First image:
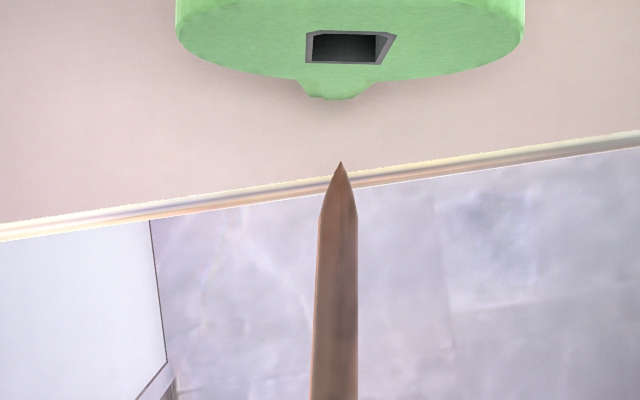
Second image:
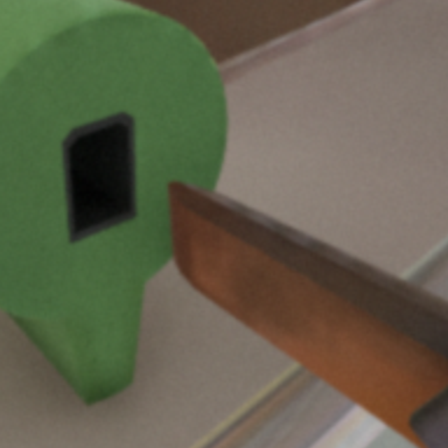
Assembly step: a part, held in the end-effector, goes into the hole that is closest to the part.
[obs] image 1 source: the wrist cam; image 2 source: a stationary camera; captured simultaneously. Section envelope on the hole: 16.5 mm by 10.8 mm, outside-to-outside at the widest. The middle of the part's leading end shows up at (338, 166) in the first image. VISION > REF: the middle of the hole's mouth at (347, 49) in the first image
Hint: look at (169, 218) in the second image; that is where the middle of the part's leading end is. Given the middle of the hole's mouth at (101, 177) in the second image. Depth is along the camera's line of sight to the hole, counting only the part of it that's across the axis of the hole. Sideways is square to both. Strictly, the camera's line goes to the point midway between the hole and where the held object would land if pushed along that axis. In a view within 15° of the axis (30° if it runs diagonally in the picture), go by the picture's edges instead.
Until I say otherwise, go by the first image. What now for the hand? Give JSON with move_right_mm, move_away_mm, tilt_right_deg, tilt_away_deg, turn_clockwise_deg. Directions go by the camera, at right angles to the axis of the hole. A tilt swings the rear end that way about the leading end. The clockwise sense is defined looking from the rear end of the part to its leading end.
{"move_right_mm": 1.0, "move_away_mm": 2.7, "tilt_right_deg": 1, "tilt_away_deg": 6, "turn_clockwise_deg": 0}
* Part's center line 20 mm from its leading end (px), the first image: (334, 300)
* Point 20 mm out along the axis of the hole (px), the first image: (345, 178)
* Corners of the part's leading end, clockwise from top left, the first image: (336, 159), (346, 159), (340, 172), (331, 171)
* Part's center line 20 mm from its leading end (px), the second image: (280, 282)
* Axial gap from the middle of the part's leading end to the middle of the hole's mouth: 18.3 mm
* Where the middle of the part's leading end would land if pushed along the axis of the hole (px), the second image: (93, 165)
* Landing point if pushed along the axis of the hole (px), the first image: (340, 44)
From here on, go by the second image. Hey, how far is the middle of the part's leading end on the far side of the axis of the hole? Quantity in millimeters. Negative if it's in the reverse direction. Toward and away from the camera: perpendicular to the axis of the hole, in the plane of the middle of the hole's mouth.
-2.7
